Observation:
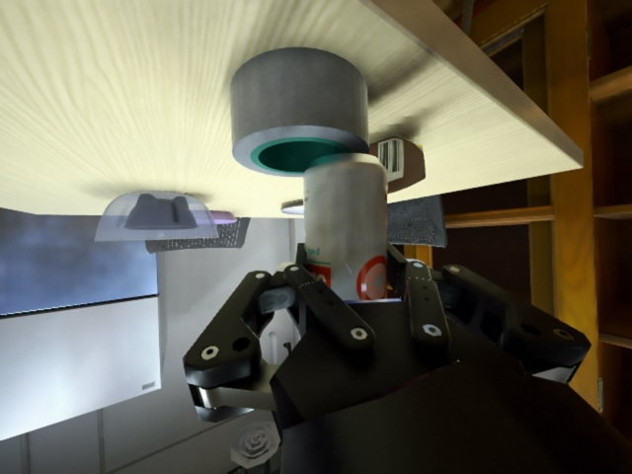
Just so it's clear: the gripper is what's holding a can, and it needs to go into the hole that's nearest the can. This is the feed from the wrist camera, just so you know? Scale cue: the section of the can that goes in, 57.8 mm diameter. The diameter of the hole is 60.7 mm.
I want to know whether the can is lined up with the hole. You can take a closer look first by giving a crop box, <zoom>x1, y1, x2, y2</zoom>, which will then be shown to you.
<zoom>200, 40, 520, 360</zoom>
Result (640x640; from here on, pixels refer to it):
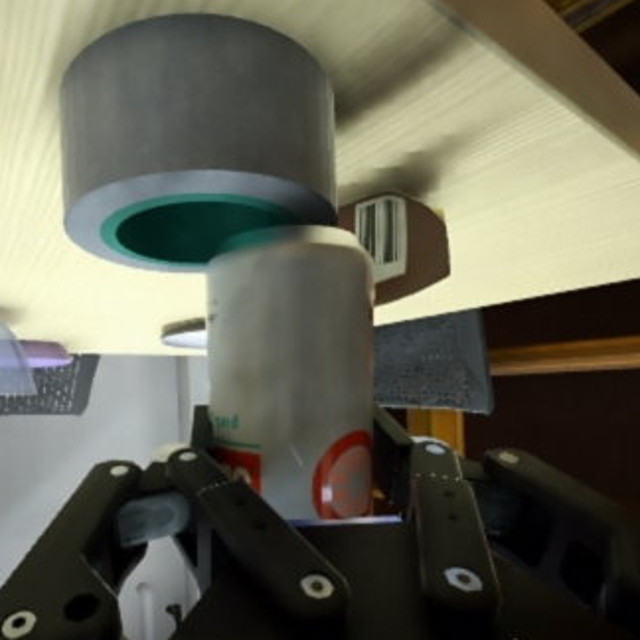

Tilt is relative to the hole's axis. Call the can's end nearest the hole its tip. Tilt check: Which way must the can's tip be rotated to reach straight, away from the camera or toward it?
The tip must be rotated 4° away from the camera.

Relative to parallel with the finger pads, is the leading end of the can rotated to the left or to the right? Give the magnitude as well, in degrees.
0 degrees

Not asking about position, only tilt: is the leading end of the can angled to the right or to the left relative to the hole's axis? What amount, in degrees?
Right, 1 degree
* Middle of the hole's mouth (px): (203, 238)
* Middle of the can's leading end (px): (287, 244)
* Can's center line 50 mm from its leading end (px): (288, 387)
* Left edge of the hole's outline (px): (119, 243)
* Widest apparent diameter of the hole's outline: 174 px
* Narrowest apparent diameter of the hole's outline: 62 px
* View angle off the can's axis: 76 degrees
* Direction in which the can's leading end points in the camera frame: [-0.02, -1.00, -0.08]
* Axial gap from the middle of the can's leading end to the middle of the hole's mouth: 4 mm
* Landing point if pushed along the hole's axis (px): (286, 231)
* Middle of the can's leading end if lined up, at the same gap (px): (203, 250)
